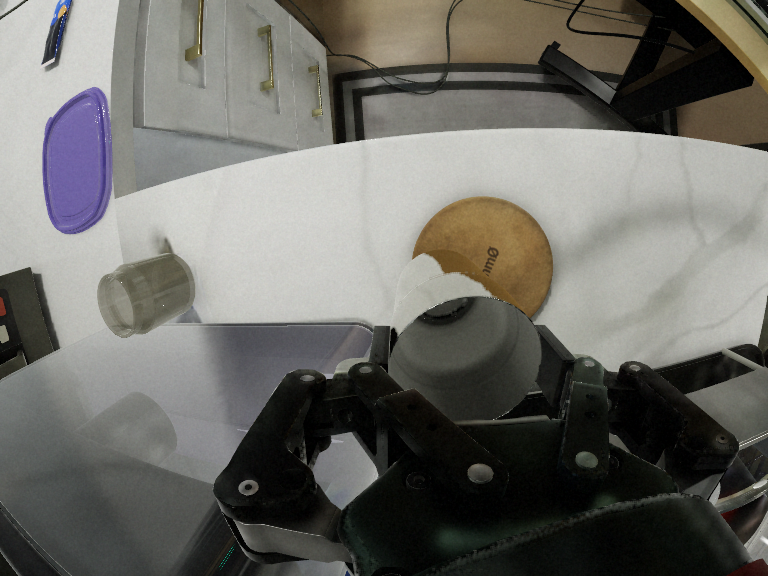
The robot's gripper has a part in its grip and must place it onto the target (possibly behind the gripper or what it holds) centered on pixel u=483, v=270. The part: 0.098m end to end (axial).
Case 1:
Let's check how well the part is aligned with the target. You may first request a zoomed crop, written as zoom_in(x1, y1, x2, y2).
zoom_in(270, 90, 610, 430)
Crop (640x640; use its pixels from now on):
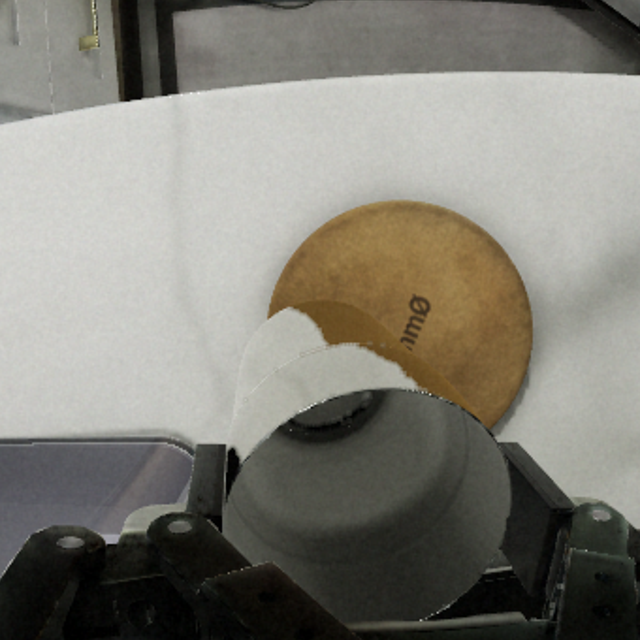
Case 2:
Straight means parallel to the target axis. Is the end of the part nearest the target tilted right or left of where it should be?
left
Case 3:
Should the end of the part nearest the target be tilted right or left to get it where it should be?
right
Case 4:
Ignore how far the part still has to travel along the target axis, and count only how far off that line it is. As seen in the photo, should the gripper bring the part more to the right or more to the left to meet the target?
It should bring it more to the right.
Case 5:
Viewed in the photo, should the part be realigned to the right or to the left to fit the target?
Right
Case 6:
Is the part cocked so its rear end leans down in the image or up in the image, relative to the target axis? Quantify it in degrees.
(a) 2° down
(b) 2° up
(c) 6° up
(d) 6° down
d
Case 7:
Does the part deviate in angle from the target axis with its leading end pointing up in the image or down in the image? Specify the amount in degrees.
6° up
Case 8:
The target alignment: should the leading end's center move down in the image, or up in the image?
Up
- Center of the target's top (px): (401, 339)
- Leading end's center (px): (317, 371)
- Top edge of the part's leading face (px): (320, 305)
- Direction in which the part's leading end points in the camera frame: [0.01, -0.36, 0.93]
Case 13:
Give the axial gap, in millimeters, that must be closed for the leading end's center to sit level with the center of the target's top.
Can't tell exactly when looking along the axis: about 5 to 30 mm. A side view would help.
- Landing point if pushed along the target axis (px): (318, 363)
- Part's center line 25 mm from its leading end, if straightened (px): (313, 391)
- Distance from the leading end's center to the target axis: 31.9 mm
